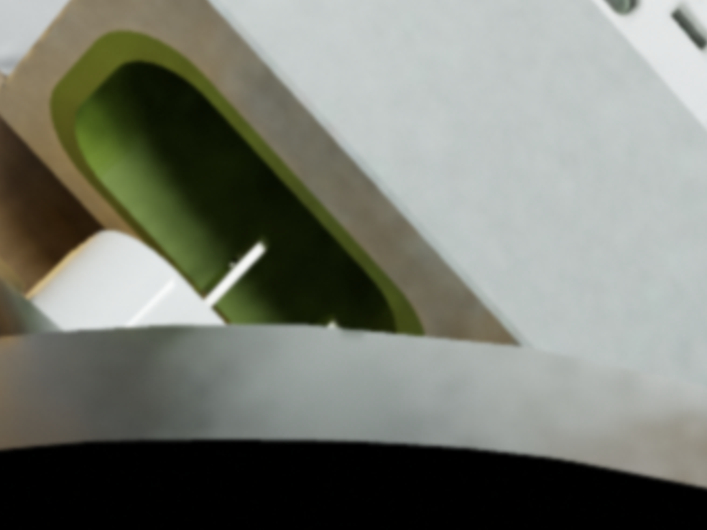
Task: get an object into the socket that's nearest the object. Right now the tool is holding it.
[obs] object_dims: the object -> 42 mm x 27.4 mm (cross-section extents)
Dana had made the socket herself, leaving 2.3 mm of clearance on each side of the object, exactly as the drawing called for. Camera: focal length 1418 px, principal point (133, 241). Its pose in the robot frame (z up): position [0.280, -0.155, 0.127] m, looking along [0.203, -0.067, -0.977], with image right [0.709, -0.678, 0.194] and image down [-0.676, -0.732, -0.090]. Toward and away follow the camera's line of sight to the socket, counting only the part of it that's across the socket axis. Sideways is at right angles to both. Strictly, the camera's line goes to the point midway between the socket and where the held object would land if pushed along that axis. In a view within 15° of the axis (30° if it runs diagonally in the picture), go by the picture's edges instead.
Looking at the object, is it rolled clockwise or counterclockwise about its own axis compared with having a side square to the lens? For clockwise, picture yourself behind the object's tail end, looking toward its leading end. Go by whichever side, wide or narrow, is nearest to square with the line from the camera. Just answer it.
clockwise
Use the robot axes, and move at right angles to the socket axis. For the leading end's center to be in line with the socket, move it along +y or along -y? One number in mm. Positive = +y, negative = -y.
9.8
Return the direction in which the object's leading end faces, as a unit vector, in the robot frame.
[0.98, 0.00, -0.18]
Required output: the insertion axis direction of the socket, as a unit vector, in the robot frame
[0.96, 0.00, -0.27]
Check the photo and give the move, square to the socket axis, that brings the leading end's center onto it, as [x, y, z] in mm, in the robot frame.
[-1.5, 9.8, -5.3]
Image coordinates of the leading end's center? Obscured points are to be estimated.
(297, 280)
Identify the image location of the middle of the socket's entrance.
(227, 227)
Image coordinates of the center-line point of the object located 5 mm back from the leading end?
(271, 308)
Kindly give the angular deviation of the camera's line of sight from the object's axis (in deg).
64°
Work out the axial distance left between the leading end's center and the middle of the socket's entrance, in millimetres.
1.0 mm
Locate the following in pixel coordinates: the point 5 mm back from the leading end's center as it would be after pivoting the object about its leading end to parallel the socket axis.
(272, 307)
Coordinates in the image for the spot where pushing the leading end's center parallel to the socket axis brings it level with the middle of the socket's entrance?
(302, 274)
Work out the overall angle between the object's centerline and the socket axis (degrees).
5°
